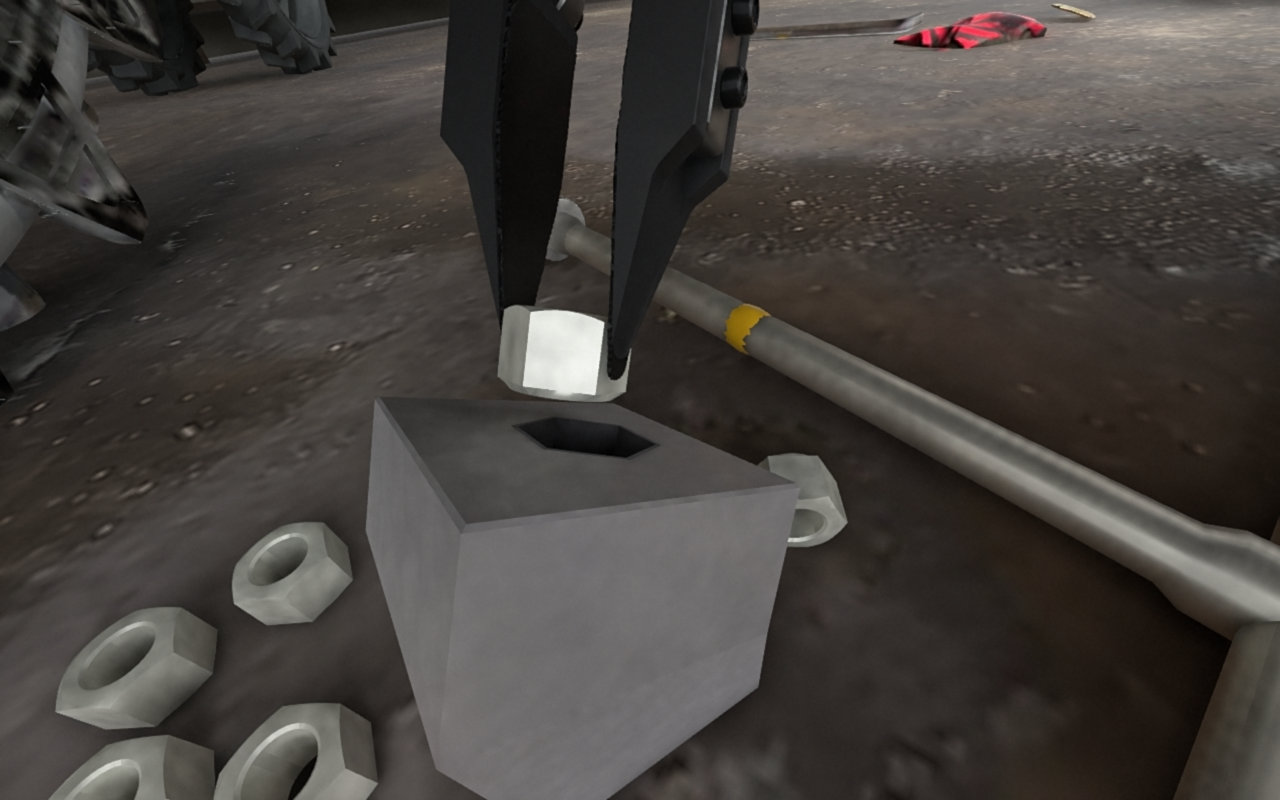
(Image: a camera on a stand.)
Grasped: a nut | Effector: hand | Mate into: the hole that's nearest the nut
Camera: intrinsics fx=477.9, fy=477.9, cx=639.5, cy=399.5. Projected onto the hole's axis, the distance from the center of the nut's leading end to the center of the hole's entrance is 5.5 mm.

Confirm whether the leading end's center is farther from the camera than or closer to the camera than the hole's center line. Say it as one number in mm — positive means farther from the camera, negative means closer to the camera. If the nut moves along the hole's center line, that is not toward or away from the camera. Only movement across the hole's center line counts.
6.3
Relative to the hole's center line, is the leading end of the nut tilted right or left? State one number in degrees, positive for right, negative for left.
1.2
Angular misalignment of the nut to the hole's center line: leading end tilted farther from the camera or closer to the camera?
Closer
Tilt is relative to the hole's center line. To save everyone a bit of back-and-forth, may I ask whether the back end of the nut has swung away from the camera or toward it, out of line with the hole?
Away
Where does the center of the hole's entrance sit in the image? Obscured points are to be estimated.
[587, 435]
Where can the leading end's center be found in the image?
[561, 392]
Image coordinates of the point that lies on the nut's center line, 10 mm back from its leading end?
[568, 336]
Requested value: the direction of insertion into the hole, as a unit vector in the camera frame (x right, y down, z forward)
[-0.16, 0.97, 0.17]
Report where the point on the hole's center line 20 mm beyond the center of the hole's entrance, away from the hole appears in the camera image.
[605, 316]
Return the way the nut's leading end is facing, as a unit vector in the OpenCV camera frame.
[-0.13, 0.98, 0.12]
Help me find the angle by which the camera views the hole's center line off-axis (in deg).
75.3
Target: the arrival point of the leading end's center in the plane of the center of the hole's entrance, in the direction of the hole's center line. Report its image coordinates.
[557, 422]
